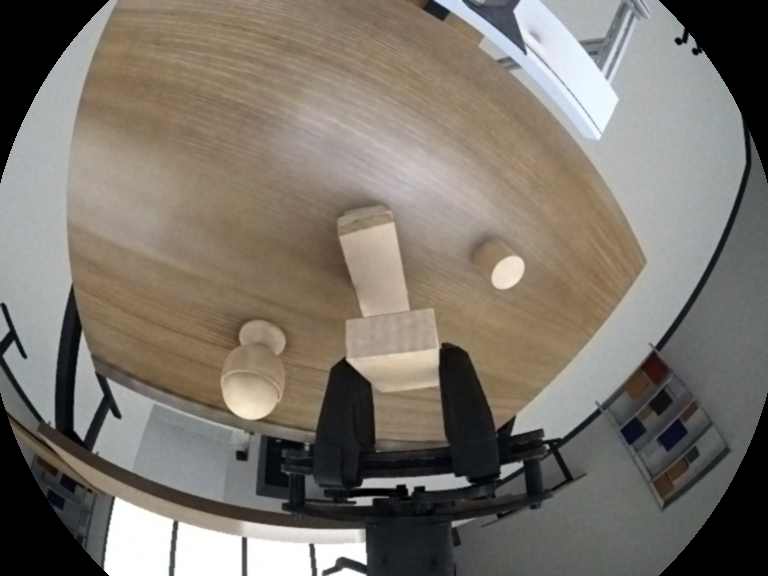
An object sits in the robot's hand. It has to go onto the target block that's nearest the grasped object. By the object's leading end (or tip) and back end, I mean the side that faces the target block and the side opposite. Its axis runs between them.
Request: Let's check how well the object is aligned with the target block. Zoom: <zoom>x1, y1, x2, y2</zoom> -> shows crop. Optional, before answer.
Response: <zoom>240, 150, 540, 450</zoom>
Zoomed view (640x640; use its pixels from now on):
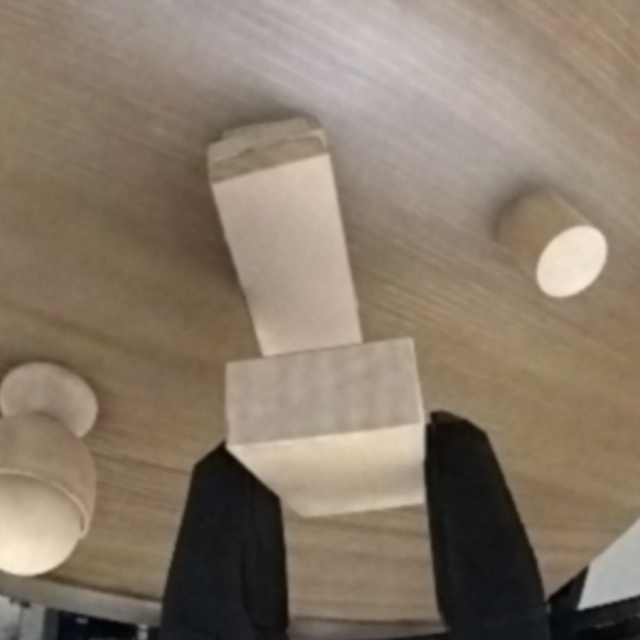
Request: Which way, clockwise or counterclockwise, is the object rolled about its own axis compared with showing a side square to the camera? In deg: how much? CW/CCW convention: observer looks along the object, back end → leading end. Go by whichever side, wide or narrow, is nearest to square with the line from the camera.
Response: Counterclockwise, 6 degrees
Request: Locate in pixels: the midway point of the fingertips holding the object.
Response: [344, 443]
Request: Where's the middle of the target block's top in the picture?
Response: [293, 271]
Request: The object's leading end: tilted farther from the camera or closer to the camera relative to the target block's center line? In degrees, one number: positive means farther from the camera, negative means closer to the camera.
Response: -23
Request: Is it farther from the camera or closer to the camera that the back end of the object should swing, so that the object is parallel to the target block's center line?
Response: Closer
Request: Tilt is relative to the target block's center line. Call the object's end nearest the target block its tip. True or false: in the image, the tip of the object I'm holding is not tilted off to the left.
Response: True
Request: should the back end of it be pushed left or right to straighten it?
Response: right
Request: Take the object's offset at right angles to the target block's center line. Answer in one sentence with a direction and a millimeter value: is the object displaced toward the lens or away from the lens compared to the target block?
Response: It is displaced 5.1 mm away from the lens.
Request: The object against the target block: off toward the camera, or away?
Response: away
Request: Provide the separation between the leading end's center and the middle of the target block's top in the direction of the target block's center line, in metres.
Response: 0.0489 m
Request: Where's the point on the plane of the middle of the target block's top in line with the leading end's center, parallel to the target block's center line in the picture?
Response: [303, 285]
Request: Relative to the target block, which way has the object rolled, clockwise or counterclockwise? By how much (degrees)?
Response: Counterclockwise, 3 degrees
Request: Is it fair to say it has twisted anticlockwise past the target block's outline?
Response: Yes
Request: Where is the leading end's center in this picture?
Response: [341, 413]
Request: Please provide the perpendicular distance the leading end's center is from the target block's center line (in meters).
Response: 0.0052 m
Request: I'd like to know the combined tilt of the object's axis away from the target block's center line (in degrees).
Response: 25 degrees
